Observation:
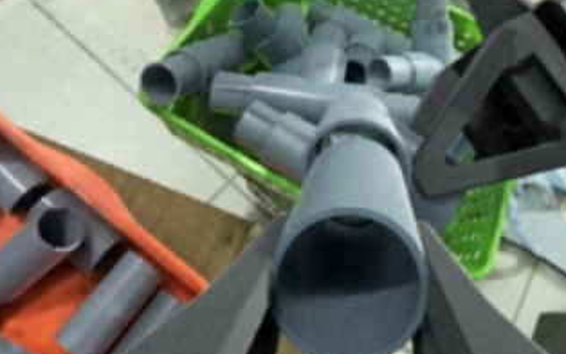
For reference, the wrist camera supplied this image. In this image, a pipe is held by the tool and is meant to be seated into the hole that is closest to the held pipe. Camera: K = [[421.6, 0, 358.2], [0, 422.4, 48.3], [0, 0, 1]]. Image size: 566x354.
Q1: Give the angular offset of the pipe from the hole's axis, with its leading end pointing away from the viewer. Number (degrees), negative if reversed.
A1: -1
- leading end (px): [355, 185]
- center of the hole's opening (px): [355, 174]
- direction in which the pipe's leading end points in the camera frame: [0.02, -0.01, 1.00]
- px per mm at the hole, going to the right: 3.0
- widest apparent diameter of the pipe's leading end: 96 px
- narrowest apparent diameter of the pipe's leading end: 95 px
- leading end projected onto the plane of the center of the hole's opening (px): [355, 178]
